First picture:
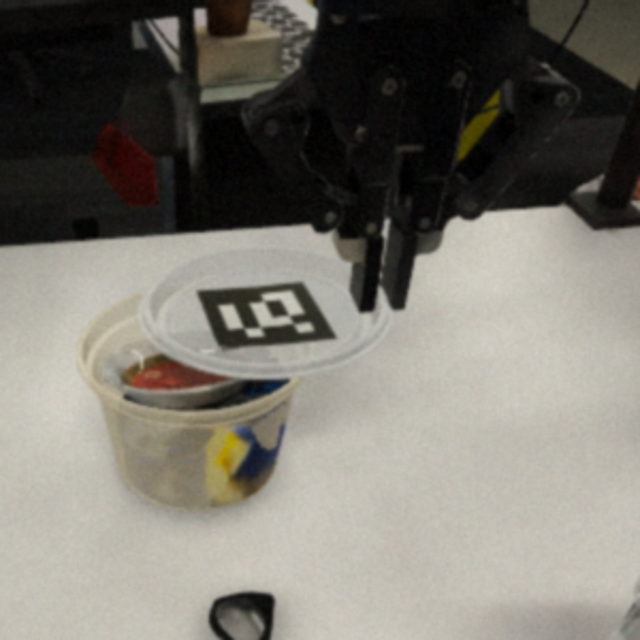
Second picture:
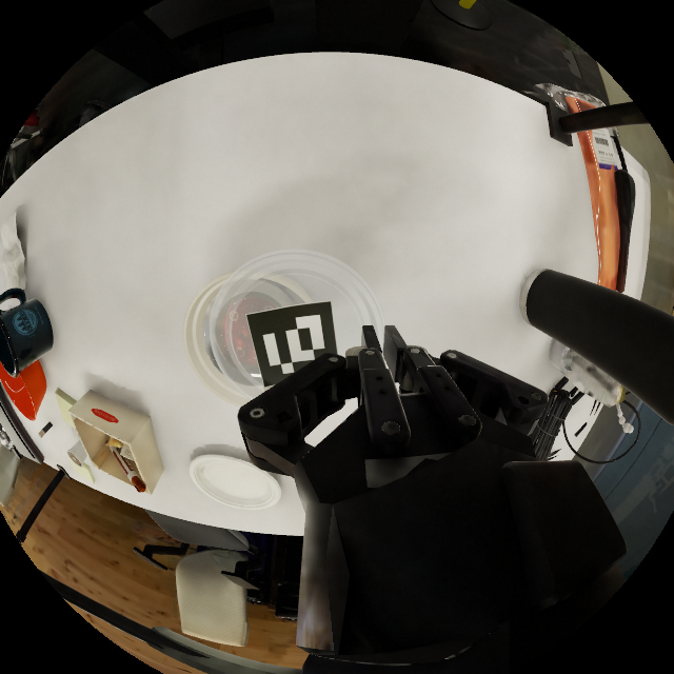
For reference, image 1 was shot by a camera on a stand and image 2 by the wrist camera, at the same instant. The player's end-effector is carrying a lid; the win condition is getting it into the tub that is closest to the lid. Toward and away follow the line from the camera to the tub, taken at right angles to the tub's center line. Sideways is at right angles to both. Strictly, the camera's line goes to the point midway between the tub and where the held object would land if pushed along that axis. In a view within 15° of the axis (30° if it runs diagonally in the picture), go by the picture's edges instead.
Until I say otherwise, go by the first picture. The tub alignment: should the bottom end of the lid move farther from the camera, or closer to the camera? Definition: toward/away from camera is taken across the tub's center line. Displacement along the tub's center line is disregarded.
closer
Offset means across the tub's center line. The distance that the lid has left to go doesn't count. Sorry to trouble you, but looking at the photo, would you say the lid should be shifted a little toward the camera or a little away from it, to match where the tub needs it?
toward
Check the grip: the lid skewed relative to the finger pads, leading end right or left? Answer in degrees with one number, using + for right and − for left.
-1
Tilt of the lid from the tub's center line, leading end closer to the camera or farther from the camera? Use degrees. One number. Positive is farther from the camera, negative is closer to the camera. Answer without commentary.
-1
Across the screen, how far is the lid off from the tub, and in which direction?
32 mm to the right
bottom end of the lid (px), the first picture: (262,319)
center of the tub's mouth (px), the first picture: (194,341)
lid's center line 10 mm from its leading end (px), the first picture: (263,301)
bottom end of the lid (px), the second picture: (295,338)
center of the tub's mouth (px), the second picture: (251,349)
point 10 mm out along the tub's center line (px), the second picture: (247,356)
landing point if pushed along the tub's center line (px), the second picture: (296,336)
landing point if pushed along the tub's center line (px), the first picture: (262,326)
